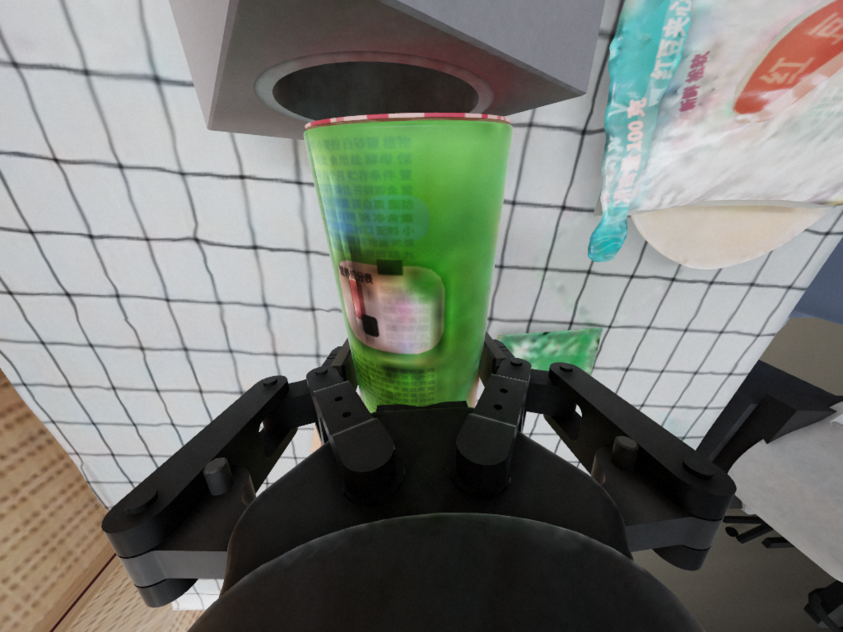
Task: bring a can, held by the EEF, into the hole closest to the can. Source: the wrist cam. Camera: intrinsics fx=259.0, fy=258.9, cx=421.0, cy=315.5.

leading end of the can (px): (409, 125)
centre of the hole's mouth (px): (380, 106)
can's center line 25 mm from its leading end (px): (412, 205)
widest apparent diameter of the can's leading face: 207 px
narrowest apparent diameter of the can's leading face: 20 px
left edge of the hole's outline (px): (281, 105)
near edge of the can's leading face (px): (415, 112)
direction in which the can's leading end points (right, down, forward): [-0.03, -0.85, -0.53]
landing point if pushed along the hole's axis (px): (408, 97)
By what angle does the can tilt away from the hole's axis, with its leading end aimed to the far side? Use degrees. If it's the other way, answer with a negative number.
-7
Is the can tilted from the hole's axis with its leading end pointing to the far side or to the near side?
near side
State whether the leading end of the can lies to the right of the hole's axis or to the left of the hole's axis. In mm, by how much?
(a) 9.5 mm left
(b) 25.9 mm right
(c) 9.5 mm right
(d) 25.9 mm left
c
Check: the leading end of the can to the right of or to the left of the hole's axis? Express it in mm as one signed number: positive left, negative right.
-9.5
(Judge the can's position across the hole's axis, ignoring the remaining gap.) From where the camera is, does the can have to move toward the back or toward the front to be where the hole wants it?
back
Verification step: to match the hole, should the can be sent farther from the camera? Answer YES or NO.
YES
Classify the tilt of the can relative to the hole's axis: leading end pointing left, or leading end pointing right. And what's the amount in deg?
1° left
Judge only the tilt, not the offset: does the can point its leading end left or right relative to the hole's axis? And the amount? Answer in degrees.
1° left
